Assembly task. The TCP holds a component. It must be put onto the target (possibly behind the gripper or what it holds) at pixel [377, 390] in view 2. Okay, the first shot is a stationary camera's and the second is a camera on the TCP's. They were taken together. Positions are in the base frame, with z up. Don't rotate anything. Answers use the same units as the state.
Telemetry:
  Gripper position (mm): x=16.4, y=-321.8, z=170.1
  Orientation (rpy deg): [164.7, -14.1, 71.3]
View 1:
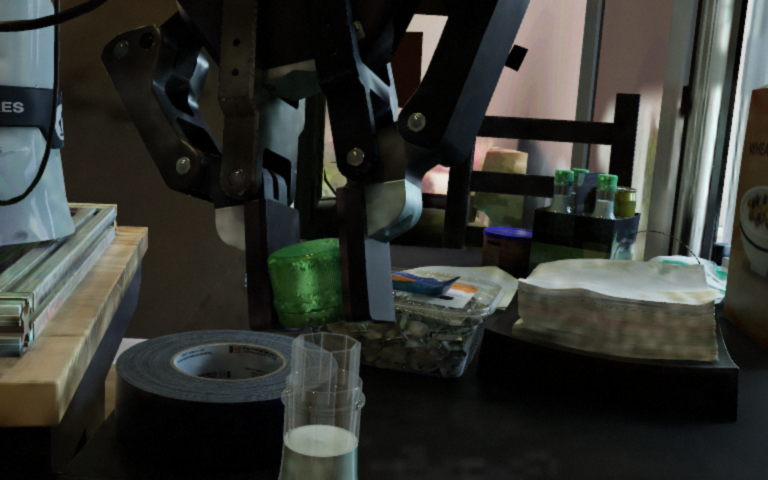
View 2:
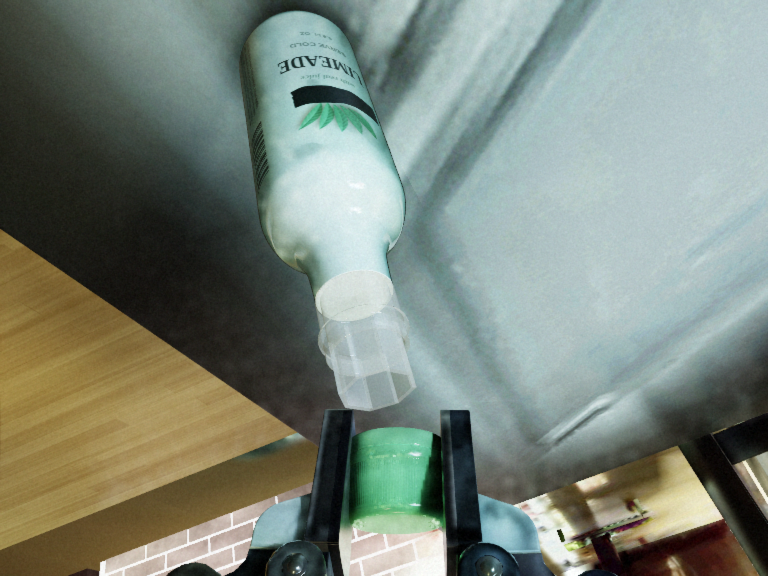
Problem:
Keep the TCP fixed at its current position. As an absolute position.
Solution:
x=16.4, y=-321.8, z=170.1

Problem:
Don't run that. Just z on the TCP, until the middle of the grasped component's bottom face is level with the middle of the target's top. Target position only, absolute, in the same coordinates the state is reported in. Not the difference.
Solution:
x=16.4, y=-321.8, z=158.8

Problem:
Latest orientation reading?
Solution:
[164.7, -14.1, 71.3]
